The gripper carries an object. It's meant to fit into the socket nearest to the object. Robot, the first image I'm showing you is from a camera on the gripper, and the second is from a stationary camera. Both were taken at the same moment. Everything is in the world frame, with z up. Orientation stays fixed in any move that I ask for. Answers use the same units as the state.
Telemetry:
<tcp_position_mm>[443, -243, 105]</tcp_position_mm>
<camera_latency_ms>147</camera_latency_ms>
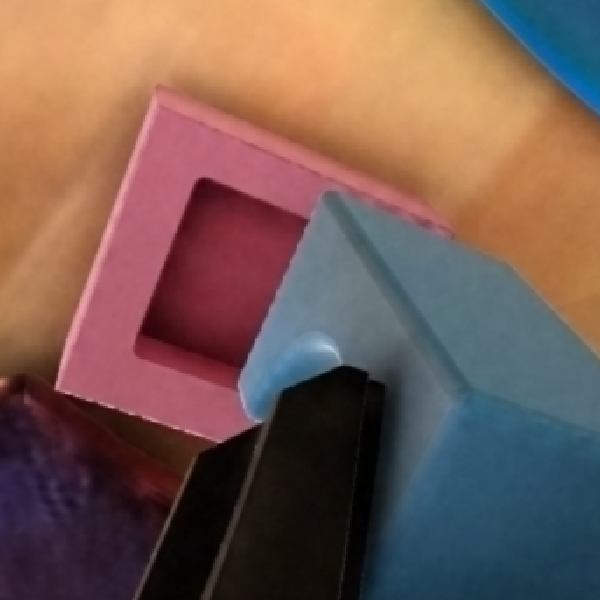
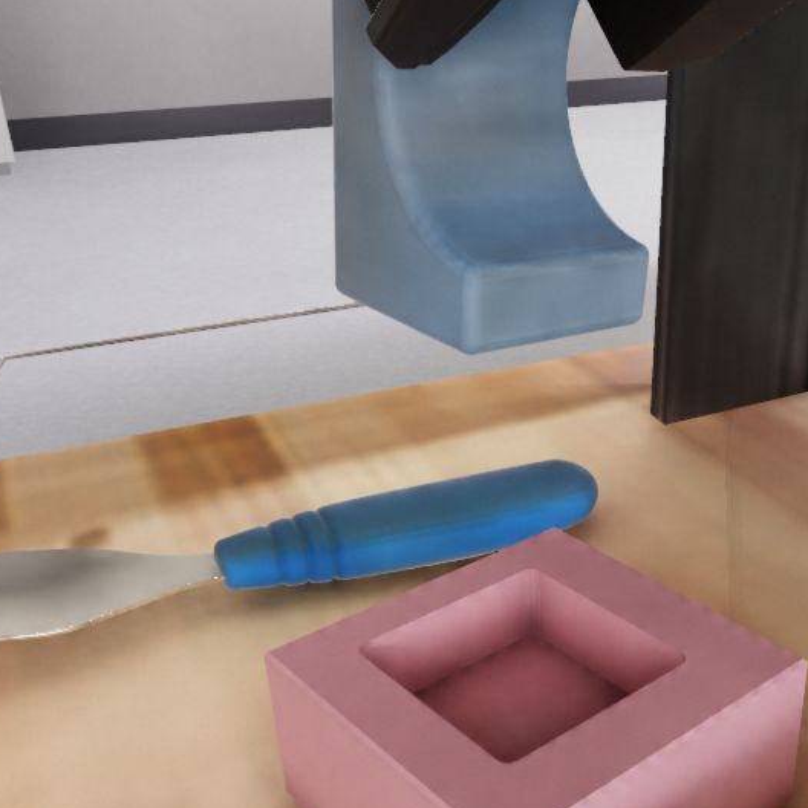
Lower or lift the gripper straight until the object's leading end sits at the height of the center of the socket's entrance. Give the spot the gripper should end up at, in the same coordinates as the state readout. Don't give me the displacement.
[443, -243, 61]
